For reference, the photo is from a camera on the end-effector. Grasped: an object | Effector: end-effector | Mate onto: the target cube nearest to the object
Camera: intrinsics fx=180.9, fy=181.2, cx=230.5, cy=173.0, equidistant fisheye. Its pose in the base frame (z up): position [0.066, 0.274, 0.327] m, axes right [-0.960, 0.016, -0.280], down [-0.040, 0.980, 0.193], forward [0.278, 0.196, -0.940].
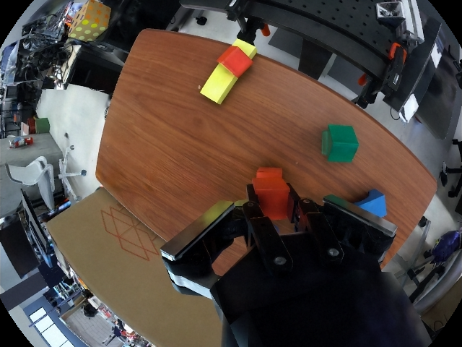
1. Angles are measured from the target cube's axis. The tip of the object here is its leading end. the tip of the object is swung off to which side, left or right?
left

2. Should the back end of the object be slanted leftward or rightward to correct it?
It should be slanted leftward.
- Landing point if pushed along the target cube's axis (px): (268, 184)
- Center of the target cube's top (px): (268, 184)

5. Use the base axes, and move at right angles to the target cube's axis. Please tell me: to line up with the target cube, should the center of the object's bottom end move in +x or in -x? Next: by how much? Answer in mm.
-x, 0.3 mm

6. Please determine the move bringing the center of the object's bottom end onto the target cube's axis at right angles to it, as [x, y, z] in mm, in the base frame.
[-0.3, 0.7, 0.0]

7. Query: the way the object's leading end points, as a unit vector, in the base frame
[0.27, -0.09, -0.96]
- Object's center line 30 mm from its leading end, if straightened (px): (262, 201)

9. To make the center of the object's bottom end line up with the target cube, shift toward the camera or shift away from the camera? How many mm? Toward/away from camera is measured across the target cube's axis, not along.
Away, 0.6 mm
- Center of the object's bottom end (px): (266, 191)
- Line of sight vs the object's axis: 25 degrees
